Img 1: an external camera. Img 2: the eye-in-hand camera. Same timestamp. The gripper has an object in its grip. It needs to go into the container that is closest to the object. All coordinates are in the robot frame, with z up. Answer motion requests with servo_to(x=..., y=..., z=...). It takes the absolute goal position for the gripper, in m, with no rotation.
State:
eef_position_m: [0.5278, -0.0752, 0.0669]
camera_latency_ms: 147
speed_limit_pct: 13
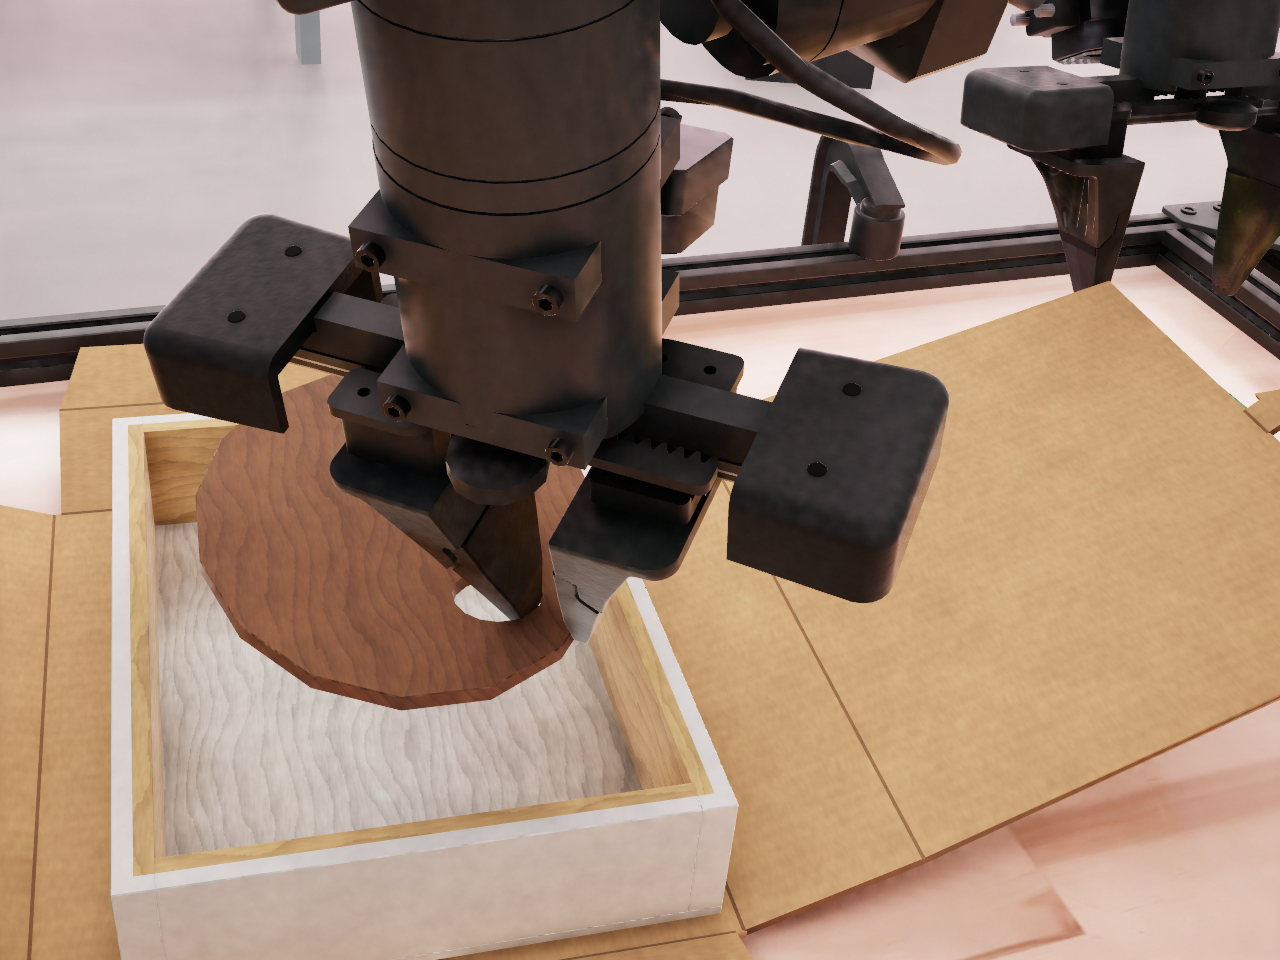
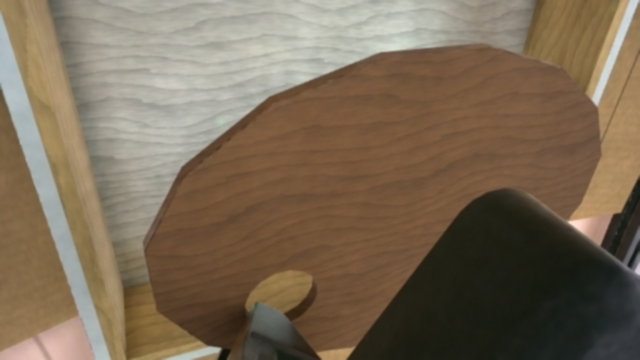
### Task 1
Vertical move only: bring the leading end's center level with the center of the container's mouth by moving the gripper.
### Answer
servo_to(x=0.5278, y=-0.0752, z=0.0461)

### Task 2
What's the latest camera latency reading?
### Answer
147 ms
